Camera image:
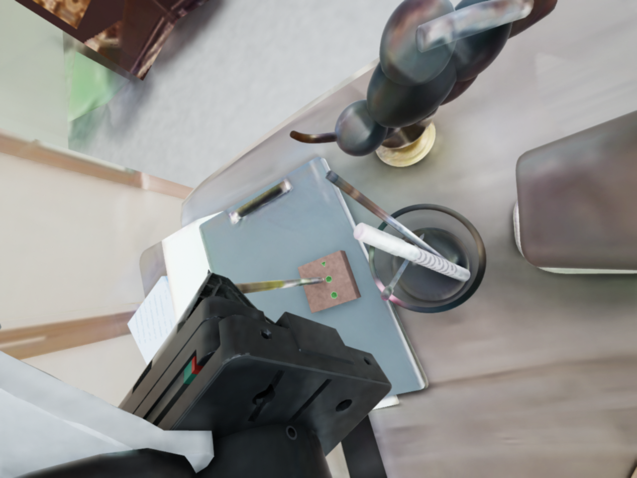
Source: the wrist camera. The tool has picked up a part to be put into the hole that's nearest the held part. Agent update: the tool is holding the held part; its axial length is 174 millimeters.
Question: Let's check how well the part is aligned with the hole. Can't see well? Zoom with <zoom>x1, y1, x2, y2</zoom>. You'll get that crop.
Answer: <zoom>280, 240, 380, 340</zoom>
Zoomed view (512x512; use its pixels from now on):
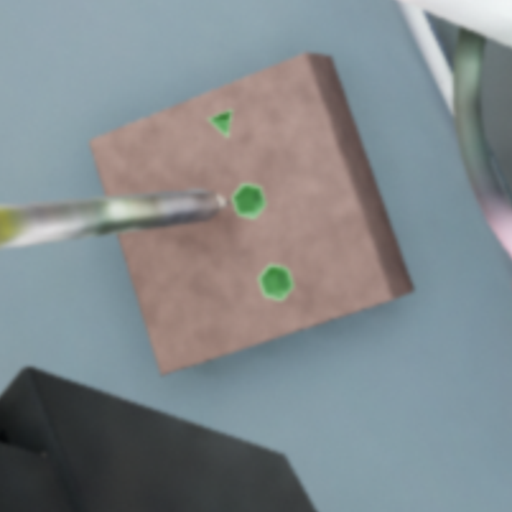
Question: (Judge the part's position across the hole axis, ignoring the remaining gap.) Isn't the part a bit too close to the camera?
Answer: No
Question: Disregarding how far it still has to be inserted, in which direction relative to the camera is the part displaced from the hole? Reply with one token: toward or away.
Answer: away
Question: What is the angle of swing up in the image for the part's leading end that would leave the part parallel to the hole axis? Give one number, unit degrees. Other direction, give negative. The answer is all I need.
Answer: 0
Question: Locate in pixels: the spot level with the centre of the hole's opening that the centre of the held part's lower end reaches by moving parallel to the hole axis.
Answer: [241, 200]
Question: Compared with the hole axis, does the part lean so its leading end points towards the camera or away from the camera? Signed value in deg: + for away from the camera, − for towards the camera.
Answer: 0
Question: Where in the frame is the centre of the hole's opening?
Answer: [248, 200]
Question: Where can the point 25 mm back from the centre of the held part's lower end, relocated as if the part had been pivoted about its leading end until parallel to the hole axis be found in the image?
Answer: [184, 207]
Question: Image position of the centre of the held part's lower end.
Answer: [229, 202]
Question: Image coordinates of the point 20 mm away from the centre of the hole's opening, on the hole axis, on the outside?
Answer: [215, 205]
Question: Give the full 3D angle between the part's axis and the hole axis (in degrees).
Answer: 0
